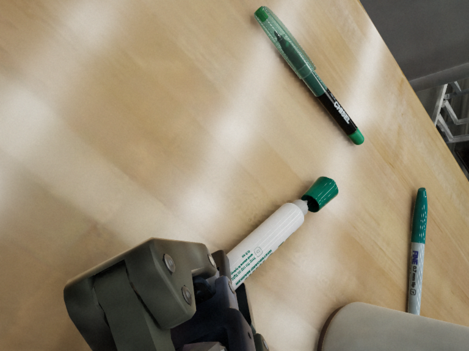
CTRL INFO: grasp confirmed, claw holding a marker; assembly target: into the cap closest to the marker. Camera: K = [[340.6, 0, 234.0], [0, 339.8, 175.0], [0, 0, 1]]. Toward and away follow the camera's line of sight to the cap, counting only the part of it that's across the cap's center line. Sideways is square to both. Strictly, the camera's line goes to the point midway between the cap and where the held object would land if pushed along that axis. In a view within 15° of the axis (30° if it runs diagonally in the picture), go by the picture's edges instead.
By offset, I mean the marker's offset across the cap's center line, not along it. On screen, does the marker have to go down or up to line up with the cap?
Down
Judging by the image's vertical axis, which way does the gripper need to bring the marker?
Down
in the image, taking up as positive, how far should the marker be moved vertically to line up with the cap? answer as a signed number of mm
-2.8 mm
